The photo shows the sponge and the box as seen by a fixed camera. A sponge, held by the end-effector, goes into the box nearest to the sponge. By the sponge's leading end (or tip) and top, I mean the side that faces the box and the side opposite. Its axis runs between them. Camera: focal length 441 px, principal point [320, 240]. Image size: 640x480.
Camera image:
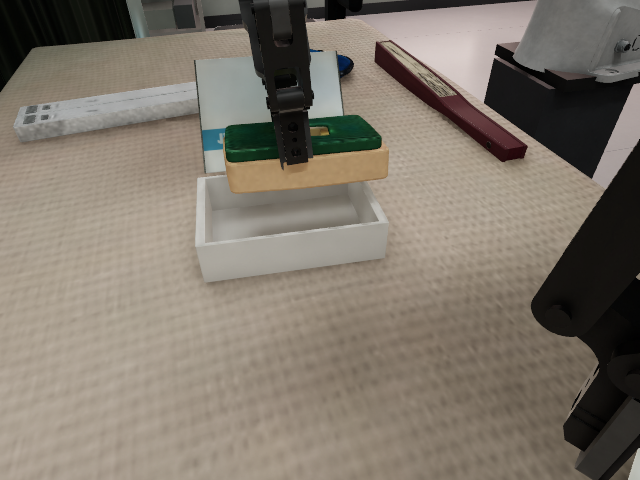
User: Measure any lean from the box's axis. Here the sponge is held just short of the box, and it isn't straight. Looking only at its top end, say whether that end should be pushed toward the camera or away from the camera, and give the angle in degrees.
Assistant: Toward the camera, 9.1°
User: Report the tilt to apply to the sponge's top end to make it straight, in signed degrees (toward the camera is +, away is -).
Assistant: +9.1°
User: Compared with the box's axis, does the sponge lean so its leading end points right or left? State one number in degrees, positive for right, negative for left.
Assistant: 0.8
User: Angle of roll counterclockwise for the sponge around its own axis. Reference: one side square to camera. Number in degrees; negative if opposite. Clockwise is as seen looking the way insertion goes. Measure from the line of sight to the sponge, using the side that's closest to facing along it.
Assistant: 6.1
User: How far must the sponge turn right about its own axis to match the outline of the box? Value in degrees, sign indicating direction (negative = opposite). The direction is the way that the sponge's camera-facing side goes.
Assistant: 0.7
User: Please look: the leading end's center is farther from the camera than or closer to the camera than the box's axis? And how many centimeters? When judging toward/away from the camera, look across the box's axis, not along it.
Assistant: farther, 0.40 cm
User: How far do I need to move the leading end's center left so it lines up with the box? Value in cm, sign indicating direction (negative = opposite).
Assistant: 1.38
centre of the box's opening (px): [286, 197]
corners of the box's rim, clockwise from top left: [206, 177], [351, 162], [379, 221], [204, 242]
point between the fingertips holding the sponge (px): [292, 148]
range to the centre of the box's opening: 34.2 cm
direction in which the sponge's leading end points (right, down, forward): [0.04, 0.86, 0.51]
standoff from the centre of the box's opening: 2.11 cm
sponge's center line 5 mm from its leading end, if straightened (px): [303, 164]
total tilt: 9.2 degrees
